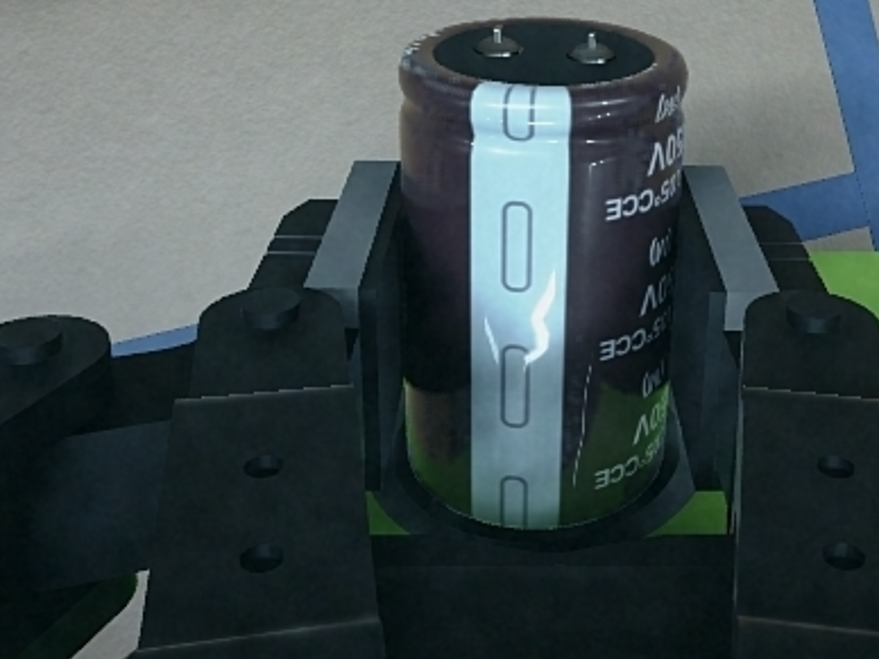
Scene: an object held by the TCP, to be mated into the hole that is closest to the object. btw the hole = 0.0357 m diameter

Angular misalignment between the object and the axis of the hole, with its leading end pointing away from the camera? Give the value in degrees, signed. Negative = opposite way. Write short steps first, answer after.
If it were straight, the object would be seen about 51° from end-on
It's seen about 55° from end-on
Its tail end leans 55 - 51 = 4° farther from the camera, so its leading end points closer to the camera
Answer: -4

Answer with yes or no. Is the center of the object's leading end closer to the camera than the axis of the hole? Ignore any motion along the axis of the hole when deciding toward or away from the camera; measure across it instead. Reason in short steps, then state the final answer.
Leading end at (536, 453), hole at (538, 439)
Gap along the axis ≈ 1.7 mm
Pushed straight in, it lands at (536, 464)
Its miss has a component of 24.6 px closer to the camera
Scale that way ≈ 5.25 px/mm
Offset = 24.6 / 5.25 = 4.7 mm
Answer: Yes

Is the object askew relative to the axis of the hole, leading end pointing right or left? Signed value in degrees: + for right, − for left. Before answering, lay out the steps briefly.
Leading end at (536, 453)
50 mm back along its center line: (544, 54)
If it were straight, that would be at (518, 67)
The difference has a component of 26.8 px right
At about 9.59 px/mm, that's 26.8 / 9.59 = 2.8 mm
Its tail end leans asin(2.8 / 50) = 3° that way, so its leading end points left
Answer: -3

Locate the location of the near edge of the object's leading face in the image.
(540, 534)

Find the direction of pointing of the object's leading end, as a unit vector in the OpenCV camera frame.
[-0.04, 0.93, 0.37]
